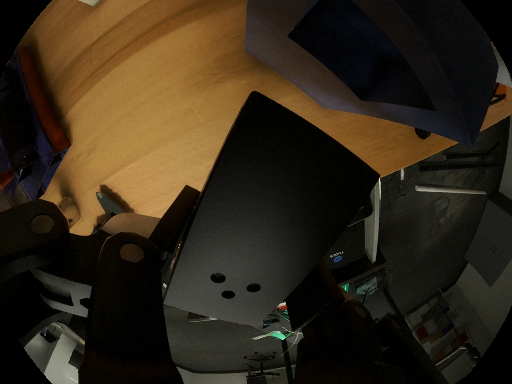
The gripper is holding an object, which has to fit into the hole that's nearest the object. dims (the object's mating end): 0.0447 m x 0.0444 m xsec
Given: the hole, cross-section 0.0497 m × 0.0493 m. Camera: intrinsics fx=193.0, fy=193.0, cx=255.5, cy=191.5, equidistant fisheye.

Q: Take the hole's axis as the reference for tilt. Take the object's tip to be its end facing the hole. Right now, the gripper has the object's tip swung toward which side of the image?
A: Left
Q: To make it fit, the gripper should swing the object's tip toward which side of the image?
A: Right
